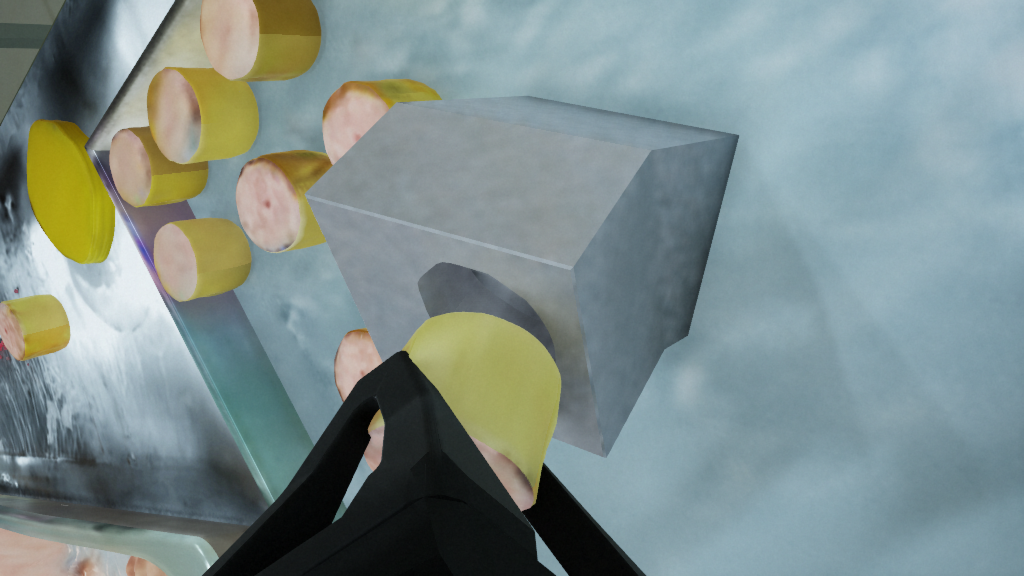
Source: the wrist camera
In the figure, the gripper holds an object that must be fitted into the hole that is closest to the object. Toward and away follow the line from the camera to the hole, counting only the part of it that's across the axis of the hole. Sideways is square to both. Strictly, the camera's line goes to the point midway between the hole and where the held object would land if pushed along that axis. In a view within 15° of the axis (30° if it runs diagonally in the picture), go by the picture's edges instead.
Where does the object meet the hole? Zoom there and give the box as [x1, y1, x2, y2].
[390, 130, 710, 450]
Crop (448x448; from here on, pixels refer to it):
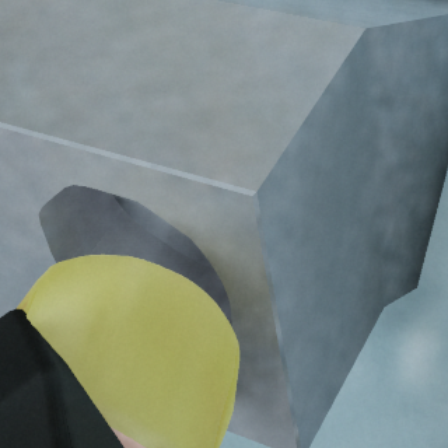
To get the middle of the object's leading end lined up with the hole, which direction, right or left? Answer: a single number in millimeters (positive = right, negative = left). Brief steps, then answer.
Leading end at (138,316), hole at (136,271)
Gap along the axis ≈ 10.4 mm
Pushed straight in, it lands at (169,271)
Its miss has a component of 27.6 px right
Scale that way ≈ 5.78 px/mm
Offset = 27.6 / 5.78 = 4.8 mm
Answer: -4.8
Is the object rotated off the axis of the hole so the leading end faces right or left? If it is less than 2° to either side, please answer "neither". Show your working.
Leading end at (138,316)
10 mm back along its center line: (121,364)
If it were straight, that would be at (107,361)
The difference has a component of 13.2 px right
At about 6.24 px/mm, that's 13.2 / 6.24 = 2.1 mm
Its rear end leans asin(2.1 / 10) = 12° that way, so its leading end points left
Answer: Left
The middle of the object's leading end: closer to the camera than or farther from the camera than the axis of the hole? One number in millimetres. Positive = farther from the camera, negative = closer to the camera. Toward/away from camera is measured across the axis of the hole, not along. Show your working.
Leading end at (138,316), hole at (136,271)
Gap along the axis ≈ 10.4 mm
Pushed straight in, it lands at (169,271)
Its miss has a component of 18.9 px closer to the camera
Scale that way ≈ 2.9 px/mm
Offset = 18.9 / 2.9 = 6.5 mm
Answer: -6.5
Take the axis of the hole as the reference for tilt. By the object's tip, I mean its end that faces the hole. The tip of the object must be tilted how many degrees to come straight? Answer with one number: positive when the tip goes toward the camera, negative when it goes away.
+9°
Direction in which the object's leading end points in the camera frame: [0.26, -0.72, 0.65]
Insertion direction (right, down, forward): [0.49, -0.69, 0.54]
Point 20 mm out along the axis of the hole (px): (75,356)
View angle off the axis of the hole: 60°
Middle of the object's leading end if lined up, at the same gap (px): (105,314)
